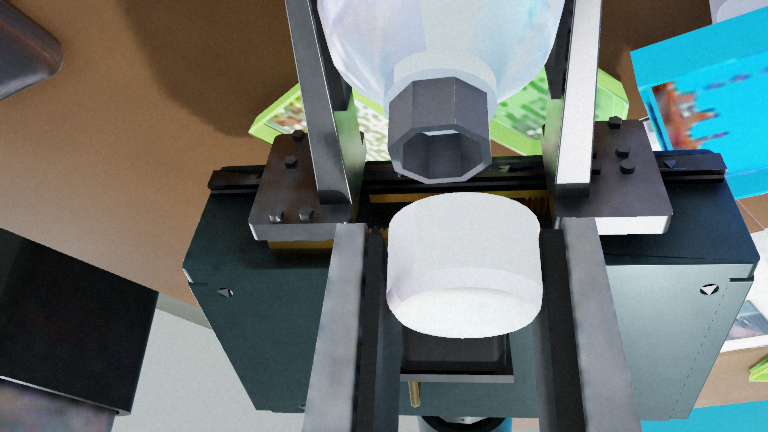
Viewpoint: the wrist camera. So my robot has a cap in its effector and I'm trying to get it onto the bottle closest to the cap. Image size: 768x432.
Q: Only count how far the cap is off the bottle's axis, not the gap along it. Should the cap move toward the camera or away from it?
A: away
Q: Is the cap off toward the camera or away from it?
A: toward
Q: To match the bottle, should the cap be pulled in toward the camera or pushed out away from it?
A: Pushed out
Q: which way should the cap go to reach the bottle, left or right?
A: left
